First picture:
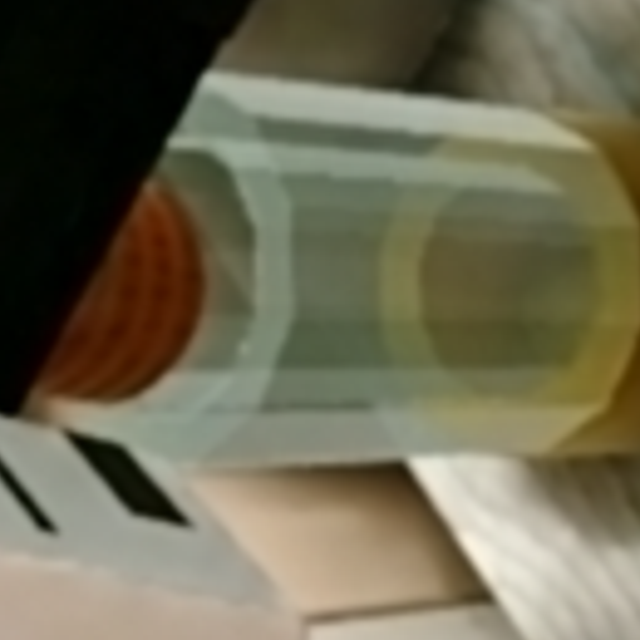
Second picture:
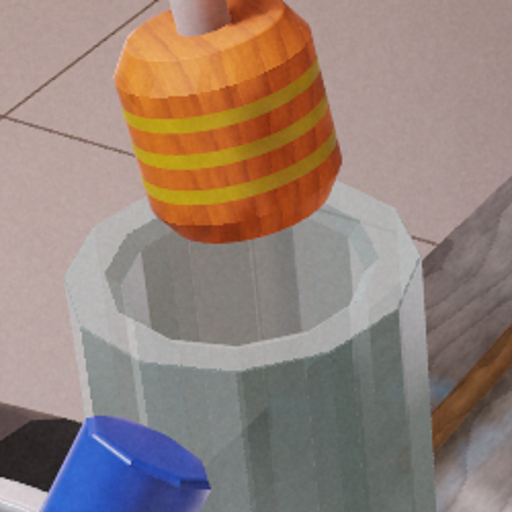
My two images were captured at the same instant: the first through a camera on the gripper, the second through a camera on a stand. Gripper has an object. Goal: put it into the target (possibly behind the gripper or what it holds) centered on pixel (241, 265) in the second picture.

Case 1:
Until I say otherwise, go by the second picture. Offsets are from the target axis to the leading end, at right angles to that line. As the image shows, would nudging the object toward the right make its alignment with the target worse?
Yes
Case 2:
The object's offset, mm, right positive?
2.3 mm
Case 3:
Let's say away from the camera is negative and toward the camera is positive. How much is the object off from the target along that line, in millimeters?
-3.9 mm
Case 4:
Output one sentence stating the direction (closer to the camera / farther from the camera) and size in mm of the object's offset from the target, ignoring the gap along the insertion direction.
The object is 3.9 mm farther from the camera.
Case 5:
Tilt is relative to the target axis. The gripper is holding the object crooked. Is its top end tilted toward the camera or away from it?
away
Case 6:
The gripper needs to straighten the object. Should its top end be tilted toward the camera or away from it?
toward
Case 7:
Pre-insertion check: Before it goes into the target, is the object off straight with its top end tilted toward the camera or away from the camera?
Its top end is tilted 9° away from the camera.
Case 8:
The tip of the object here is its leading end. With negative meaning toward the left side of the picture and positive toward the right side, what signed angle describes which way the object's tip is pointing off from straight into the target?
+8°
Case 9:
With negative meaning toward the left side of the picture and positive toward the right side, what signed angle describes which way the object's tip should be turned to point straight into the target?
-8°
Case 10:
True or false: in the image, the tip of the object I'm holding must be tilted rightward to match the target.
False
